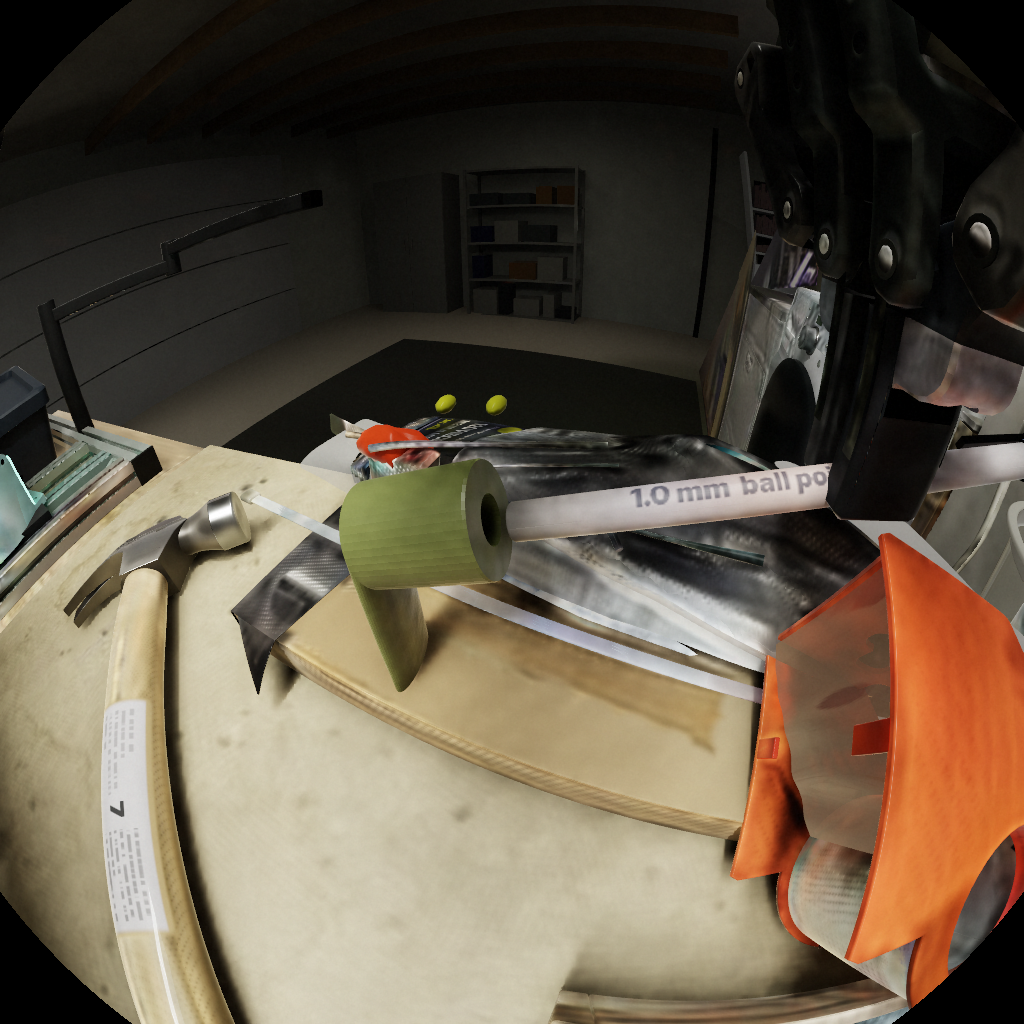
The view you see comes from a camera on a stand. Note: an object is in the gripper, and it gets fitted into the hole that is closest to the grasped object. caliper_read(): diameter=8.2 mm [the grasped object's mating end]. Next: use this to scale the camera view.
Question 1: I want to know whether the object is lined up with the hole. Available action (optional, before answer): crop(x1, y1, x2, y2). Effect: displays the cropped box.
crop(410, 380, 620, 590)
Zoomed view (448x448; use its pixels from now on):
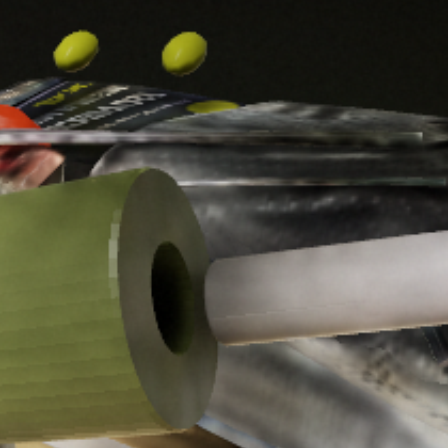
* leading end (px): (218, 303)
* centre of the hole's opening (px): (174, 298)
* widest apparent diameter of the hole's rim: 115 px
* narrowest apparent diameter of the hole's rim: 41 px
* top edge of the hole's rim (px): (166, 241)
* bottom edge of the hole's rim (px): (181, 355)
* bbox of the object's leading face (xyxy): [202, 259, 232, 346]
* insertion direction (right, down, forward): [-0.94, 0.13, 0.31]
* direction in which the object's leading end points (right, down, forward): [-0.94, 0.11, 0.32]
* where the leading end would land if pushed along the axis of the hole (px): (207, 304)
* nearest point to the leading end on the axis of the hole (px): (185, 296)

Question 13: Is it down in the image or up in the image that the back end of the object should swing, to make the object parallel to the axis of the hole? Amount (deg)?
1 deg up

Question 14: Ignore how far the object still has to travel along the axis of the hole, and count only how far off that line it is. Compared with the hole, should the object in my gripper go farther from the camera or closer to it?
It should go closer to the camera.

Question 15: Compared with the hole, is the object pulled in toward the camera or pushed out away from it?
Pushed out
